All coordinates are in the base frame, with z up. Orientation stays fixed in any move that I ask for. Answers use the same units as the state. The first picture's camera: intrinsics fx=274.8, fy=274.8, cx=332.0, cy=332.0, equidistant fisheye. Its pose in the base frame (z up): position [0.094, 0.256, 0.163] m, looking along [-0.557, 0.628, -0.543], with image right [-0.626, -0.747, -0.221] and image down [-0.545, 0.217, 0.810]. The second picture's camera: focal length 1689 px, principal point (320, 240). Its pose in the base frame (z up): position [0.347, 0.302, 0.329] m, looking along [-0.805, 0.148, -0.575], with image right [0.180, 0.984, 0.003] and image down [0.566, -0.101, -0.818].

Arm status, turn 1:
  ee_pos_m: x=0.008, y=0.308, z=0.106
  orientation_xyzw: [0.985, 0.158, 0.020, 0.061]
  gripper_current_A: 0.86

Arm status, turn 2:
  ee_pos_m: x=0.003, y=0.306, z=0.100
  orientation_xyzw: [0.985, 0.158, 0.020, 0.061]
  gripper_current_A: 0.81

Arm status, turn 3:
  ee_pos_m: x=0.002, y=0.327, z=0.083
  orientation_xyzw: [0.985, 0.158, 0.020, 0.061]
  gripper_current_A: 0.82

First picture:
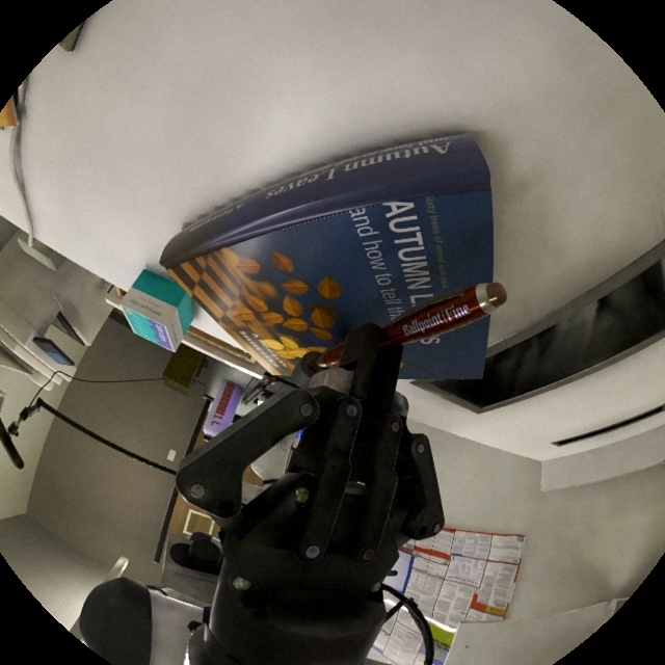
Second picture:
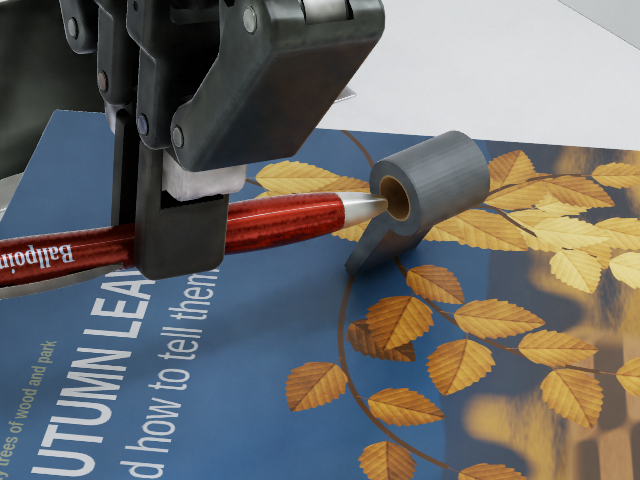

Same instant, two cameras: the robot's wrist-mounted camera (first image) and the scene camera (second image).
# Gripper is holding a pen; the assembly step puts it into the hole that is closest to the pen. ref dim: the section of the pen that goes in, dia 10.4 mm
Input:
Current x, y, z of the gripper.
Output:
x=0.002, y=0.327, z=0.083
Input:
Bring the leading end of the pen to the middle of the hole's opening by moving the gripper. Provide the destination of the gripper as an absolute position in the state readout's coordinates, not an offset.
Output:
x=0.002, y=0.330, z=0.084
